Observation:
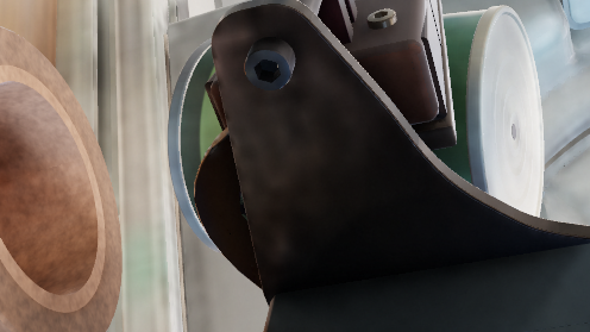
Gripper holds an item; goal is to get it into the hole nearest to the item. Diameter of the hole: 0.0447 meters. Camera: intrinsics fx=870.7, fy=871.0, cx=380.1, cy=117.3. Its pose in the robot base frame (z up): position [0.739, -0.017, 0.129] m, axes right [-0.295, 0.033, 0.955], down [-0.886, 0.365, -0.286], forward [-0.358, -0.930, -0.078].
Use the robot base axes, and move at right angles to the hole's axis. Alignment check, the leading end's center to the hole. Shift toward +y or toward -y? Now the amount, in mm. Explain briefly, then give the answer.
Move toward the bottom of the picture ≈ -2.9 mm, along [-0.94, 0.33, 0.00]
Move away from the viewer ≈ 0.4 mm, along [-0.33, -0.94, 0.00]
y: -2.9 × 0.33 + 0.4 × -0.94 = -1.3 mm
Answer: -y, 1.3 mm
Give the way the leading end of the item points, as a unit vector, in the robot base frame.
[0.08, -0.37, -0.92]
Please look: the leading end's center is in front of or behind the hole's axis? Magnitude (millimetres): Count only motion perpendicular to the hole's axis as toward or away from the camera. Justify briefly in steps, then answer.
Leading end at (233, 144), hole at (43, 186)
Gap along the axis ≈ 40.0 mm
Pushed straight in, it lands at (47, 200)
Its miss has a component of 1.0 px toward the viewer
Scale that way ≈ 2.32 px/mm
Offset = 1.0 / 2.32 = 0.4 mm
Answer: In front, 0.4 mm
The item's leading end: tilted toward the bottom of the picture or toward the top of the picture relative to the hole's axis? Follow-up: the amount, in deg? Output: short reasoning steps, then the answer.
Leading end at (233, 144)
50 mm back along its center line: (475, 132)
If it were straight, that would be at (475, 71)
The difference has a component of 54.7 px toward the bottom of the picture
At about 5.39 px/mm, that's 54.7 / 5.39 = 10.1 mm
Its rear end leans asin(10.1 / 50) = 12° that way, so its leading end points toward the top of the picture
Answer: Up, 12 degrees
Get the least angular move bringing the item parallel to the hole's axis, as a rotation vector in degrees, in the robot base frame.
[22, 5, 0]
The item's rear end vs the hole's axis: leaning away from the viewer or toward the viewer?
Toward
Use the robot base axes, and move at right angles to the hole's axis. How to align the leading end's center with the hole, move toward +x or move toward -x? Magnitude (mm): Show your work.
Move toward the bottom of the picture ≈ -2.9 mm, along [-0.94, 0.33, 0.00]
Move away from the viewer ≈ 0.4 mm, along [-0.33, -0.94, 0.00]
x: -2.9 × -0.94 + 0.4 × -0.33 = 2.6 mm
Answer: +x, 2.6 mm
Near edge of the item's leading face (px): (166, 157)
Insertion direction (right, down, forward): [-0.95, 0.29, 0.08]
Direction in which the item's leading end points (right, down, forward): [-0.92, 0.05, 0.39]
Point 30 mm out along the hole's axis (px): (182, 144)
